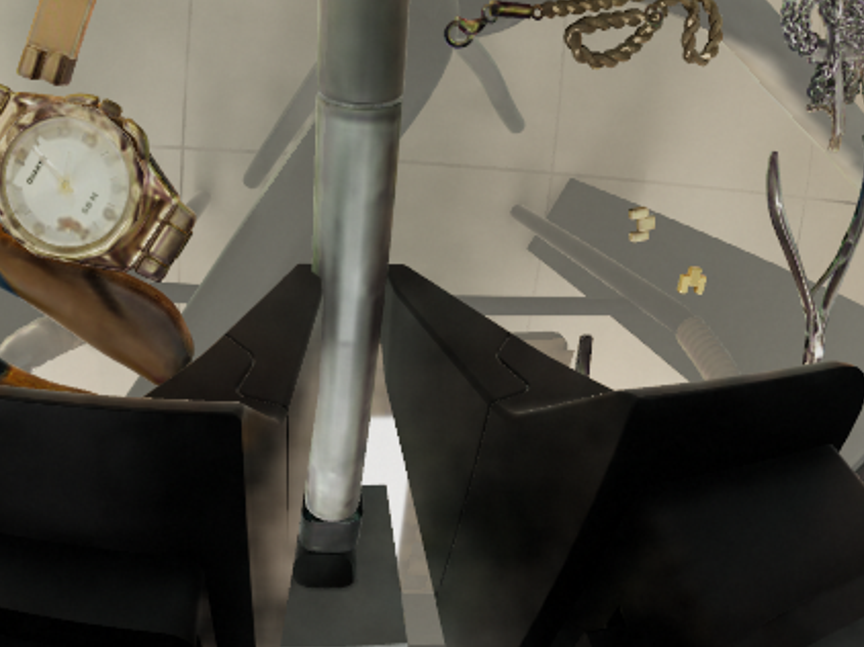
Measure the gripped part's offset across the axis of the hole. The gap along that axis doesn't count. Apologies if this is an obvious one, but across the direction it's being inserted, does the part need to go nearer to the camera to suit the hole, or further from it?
further
